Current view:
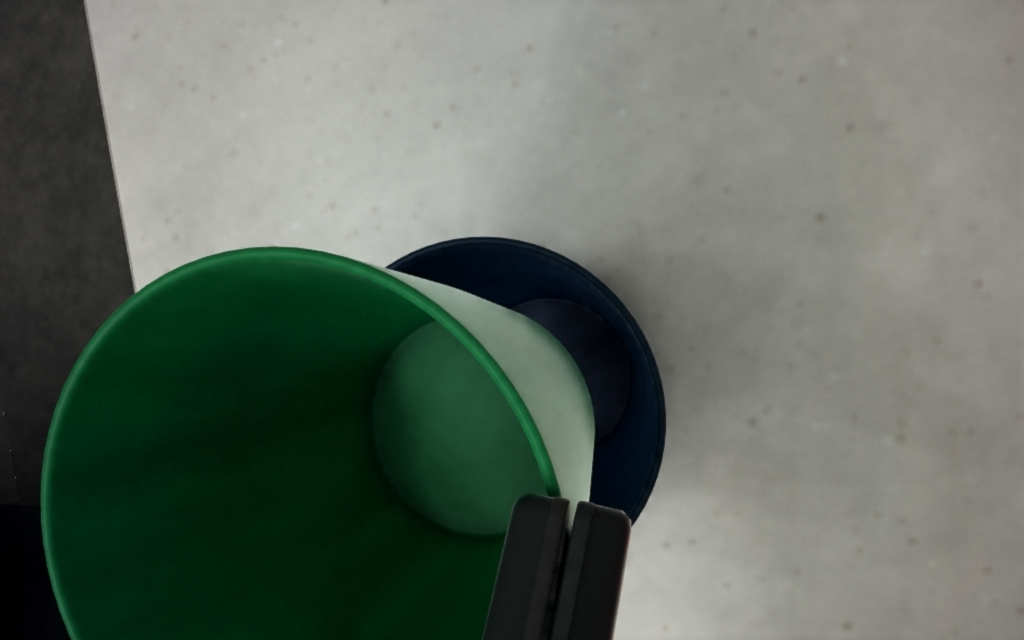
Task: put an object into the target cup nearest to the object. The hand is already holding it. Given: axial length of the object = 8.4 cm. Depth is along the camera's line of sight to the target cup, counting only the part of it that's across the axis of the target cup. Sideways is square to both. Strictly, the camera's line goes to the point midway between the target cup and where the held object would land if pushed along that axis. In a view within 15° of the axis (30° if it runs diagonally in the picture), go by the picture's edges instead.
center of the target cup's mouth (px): [481, 417]
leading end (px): [478, 422]
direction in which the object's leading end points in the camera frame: [0.28, -0.10, 0.95]
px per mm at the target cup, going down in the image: 4.6
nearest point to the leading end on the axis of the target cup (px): [477, 419]
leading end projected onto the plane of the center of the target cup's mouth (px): [482, 420]

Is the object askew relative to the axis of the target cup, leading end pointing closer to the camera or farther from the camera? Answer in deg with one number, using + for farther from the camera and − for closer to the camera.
-4.6

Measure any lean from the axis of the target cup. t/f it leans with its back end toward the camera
false

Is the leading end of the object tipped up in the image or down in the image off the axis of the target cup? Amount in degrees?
up, 1.2 deg
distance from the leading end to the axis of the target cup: 1 mm
